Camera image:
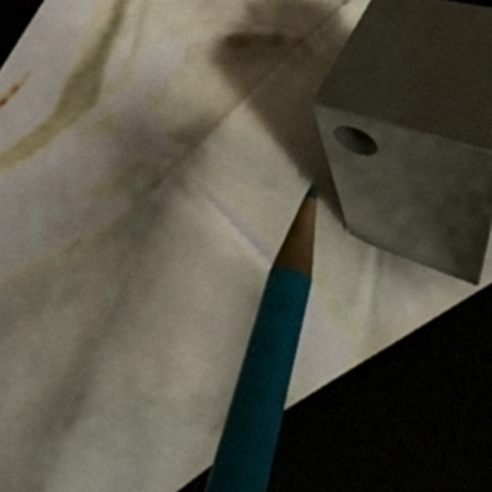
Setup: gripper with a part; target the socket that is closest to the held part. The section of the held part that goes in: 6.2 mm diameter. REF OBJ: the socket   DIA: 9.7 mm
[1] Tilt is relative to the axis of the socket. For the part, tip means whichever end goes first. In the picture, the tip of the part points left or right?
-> left
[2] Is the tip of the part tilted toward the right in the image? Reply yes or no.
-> no
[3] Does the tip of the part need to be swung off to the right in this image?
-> Yes.
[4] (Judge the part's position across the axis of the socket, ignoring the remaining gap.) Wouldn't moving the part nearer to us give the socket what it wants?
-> Yes
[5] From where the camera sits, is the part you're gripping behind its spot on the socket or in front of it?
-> Behind
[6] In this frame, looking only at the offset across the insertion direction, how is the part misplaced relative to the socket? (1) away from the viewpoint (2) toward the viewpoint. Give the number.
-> 1
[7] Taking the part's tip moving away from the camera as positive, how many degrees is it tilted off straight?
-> 11°
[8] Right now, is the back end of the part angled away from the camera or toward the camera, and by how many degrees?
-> Toward the camera, 11 degrees
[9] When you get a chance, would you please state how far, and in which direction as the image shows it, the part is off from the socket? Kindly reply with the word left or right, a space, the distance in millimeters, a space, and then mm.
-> left 4.0 mm
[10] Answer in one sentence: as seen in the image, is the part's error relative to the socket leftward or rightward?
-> Its error is leftward.
